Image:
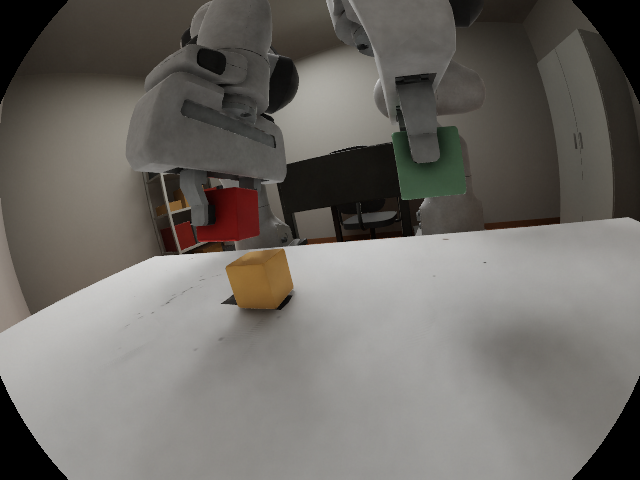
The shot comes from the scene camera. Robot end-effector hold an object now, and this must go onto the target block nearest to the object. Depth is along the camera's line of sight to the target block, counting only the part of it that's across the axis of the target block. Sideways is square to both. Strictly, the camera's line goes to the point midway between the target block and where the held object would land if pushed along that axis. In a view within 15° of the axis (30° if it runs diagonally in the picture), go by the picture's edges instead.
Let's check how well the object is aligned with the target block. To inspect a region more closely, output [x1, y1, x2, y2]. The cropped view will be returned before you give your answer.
[160, 180, 300, 320]
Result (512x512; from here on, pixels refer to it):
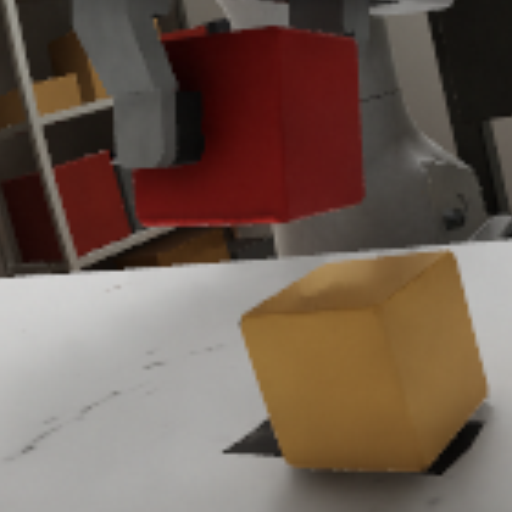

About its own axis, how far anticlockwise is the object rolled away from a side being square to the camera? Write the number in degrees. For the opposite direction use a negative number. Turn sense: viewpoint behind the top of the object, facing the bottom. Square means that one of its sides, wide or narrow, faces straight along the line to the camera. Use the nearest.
-32.4

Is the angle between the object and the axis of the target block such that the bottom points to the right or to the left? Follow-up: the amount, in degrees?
10.5° left

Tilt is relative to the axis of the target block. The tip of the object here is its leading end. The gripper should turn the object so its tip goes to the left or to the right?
So the tip goes to the right.

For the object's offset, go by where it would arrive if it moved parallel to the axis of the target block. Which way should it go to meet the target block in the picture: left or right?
Right

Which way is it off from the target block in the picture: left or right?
Left

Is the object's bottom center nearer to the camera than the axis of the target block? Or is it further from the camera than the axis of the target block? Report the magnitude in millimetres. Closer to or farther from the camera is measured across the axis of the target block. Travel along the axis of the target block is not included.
Can't tell exactly from this view: somewhere between 6.0 mm nearer and 12.0 mm further. A closer look or another angle would help.

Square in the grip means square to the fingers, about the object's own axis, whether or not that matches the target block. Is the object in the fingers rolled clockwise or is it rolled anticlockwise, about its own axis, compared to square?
Anticlockwise

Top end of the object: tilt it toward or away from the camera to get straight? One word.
toward

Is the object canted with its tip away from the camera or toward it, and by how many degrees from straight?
Tip toward the camera, 3.4°
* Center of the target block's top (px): [347, 281]
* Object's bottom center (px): [254, 214]
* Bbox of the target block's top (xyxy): [233, 247, 456, 317]
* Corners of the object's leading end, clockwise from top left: [134, 227], [229, 207], [367, 203], [286, 224]
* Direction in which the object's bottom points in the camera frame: [0.04, 0.99, 0.12]
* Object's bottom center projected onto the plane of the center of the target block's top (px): [278, 301]
